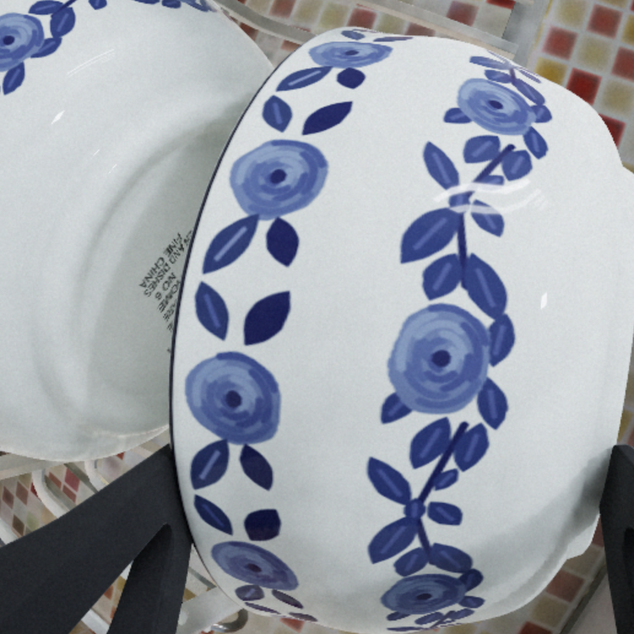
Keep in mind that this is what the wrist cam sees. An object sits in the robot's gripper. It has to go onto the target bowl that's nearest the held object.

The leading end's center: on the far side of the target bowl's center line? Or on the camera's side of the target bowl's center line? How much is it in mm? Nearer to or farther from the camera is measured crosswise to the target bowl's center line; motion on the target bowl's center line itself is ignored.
far side, 26.9 mm

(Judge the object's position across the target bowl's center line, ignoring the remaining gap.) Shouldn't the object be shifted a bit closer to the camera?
Yes

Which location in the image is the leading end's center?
(354, 328)

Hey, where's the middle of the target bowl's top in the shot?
(198, 278)

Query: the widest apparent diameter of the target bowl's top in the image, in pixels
363 px

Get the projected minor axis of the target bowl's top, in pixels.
213 px

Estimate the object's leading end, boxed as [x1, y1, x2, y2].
[162, 27, 437, 612]

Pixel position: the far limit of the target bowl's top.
(273, 313)

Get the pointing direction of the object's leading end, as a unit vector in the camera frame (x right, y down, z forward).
[-0.93, -0.10, 0.36]

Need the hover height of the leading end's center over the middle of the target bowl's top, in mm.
33.0 mm

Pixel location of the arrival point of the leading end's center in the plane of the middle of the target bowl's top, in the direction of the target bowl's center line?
(256, 281)

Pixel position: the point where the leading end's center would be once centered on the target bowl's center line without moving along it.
(306, 334)
